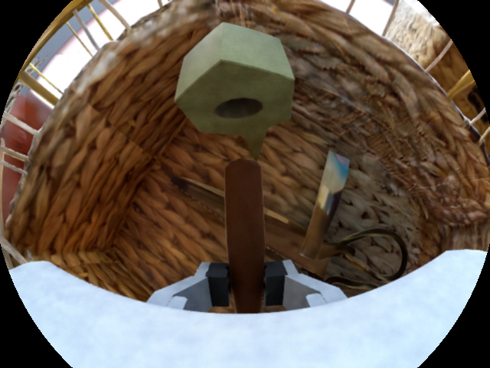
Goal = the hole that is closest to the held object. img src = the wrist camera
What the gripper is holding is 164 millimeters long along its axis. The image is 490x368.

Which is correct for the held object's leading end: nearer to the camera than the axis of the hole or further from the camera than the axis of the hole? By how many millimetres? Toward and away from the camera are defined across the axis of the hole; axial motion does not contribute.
Further, 4.3 mm
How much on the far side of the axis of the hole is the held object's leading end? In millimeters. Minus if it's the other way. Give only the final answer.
4.3
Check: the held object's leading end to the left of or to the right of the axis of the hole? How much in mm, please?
Right, 0.3 mm
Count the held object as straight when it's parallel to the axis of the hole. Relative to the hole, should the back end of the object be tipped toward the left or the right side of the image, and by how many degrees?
Toward the right side, 1.7 degrees
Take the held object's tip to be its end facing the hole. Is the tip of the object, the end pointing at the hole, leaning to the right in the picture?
Yes
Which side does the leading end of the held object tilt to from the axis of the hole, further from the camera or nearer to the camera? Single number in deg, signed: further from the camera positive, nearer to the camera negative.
-15.2
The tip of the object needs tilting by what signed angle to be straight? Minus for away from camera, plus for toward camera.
-15.2°
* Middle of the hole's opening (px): (238, 108)
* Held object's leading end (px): (242, 159)
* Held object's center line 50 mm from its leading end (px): (246, 264)
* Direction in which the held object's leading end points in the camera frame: [-0.03, -1.00, -0.04]
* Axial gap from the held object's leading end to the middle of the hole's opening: 24.7 mm
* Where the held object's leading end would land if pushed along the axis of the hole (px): (239, 114)
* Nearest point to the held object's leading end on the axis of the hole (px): (241, 156)
